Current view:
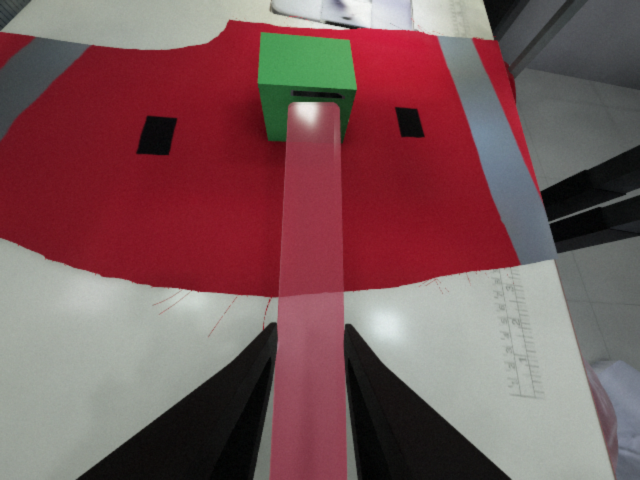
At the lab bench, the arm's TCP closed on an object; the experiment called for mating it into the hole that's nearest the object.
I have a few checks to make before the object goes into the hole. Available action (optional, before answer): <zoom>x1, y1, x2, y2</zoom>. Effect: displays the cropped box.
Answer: <zoom>200, 60, 450, 310</zoom>
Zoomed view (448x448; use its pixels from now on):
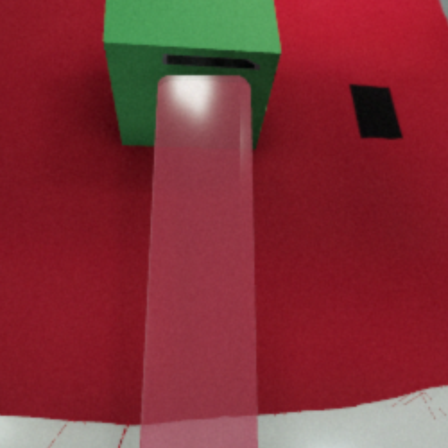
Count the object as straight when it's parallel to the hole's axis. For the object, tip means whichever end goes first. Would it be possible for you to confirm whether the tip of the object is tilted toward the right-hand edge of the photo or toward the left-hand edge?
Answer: It is tilted toward the right-hand edge.
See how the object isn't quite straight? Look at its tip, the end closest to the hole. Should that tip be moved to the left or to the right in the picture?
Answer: Left
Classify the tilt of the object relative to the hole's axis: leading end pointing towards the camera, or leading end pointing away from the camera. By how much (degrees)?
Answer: towards, 5 degrees
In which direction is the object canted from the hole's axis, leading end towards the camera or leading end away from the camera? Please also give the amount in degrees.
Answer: towards, 5 degrees
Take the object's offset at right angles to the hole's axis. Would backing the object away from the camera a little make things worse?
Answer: No
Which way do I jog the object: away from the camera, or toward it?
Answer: away
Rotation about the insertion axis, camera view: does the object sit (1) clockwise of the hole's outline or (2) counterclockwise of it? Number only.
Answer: 2
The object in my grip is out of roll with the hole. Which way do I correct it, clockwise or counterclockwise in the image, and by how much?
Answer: Clockwise, by 6°.
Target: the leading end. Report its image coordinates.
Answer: [204, 78]
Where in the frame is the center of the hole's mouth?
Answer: [212, 62]
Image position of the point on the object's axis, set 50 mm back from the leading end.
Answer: [203, 196]
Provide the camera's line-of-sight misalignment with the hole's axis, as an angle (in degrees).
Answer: 36 degrees
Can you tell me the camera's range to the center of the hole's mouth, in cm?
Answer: 18.0 cm
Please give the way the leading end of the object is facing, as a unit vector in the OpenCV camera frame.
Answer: [0.01, -0.97, 0.23]
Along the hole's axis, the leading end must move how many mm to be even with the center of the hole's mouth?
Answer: 13.9 mm
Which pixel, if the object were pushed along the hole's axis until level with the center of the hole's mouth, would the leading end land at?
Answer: [203, 52]
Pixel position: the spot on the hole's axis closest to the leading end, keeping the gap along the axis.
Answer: [213, 88]
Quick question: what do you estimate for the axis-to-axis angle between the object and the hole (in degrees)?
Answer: 6 degrees
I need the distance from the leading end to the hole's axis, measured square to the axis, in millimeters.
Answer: 5.3 mm
